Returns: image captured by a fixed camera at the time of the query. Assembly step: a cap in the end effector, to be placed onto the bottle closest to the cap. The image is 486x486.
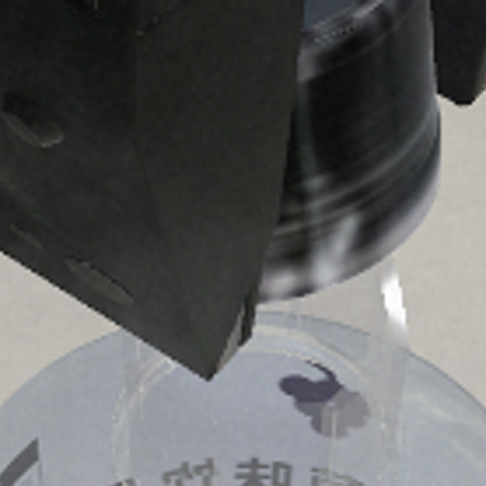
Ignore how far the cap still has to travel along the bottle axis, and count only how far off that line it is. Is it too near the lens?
No
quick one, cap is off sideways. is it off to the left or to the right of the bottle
to the left
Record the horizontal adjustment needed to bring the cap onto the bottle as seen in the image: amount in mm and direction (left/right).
1.7 mm right
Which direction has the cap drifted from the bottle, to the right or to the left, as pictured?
It has drifted to the left.
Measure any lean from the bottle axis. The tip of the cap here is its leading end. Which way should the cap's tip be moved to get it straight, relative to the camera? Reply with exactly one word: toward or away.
away
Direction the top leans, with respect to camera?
Away from the camera.
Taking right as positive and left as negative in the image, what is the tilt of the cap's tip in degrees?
6.5°
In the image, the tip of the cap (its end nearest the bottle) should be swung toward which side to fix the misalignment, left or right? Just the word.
left
